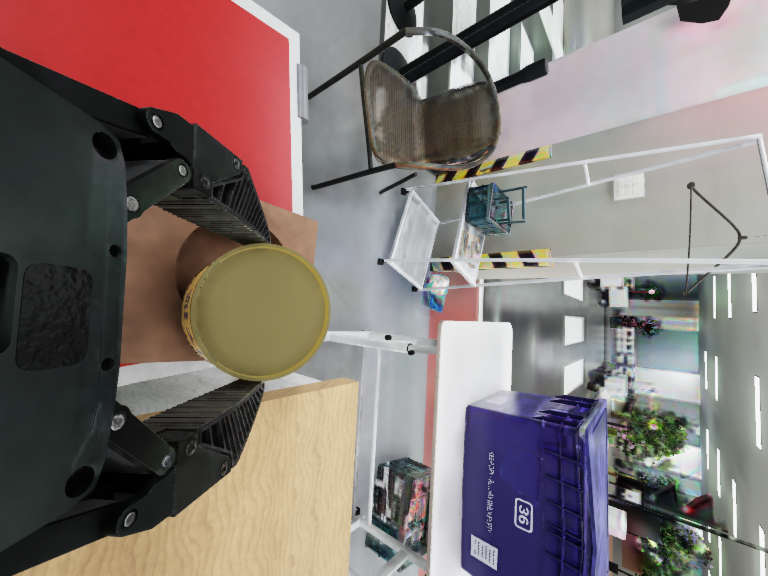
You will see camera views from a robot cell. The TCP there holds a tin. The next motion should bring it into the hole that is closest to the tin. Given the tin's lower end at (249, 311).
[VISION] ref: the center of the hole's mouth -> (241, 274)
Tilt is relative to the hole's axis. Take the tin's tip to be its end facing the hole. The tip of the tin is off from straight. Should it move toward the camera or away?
toward

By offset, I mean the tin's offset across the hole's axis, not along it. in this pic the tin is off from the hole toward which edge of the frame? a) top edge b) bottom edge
b

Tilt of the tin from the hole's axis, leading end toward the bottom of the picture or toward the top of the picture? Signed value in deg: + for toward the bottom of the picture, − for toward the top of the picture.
+3
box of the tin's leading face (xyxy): [180, 254, 303, 370]
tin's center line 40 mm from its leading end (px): (270, 311)
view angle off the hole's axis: 25°
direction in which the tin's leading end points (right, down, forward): [-0.63, 0.07, 0.78]
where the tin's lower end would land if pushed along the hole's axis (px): (243, 311)
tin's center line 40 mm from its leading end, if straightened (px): (283, 314)
